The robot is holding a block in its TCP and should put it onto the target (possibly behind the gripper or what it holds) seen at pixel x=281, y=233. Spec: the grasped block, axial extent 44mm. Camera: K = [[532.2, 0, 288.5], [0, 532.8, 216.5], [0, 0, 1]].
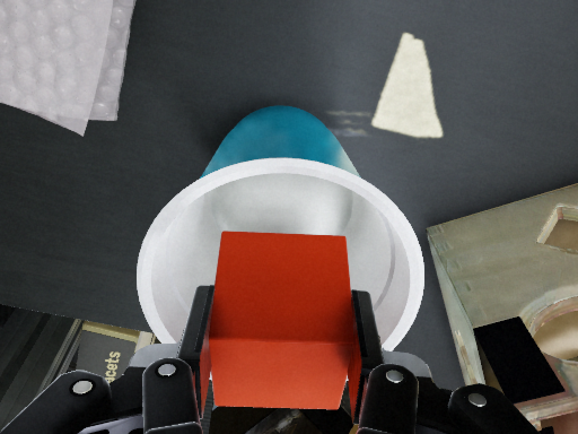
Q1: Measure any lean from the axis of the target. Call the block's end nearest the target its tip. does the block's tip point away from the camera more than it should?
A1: no

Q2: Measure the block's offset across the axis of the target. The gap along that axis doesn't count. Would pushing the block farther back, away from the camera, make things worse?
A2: Yes

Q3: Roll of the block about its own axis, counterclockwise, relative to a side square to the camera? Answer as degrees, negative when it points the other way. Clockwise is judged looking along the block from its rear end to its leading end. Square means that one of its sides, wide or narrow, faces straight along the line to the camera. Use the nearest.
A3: -1.4

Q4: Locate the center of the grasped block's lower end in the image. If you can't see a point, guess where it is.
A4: x=281, y=271

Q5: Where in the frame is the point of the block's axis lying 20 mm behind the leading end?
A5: x=280, y=315

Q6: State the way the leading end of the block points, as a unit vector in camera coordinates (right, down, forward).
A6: [0.01, -0.71, 0.70]

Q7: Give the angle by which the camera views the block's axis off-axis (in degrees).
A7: 51.1

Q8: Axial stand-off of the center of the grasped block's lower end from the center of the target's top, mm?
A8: 26.2 mm

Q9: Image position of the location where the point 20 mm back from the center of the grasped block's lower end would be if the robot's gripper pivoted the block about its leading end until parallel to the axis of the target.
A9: x=281, y=304

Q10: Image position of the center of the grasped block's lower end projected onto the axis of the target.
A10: x=282, y=268

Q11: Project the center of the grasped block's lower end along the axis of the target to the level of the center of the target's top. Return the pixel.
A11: x=281, y=236

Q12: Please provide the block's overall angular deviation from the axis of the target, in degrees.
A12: 16.9
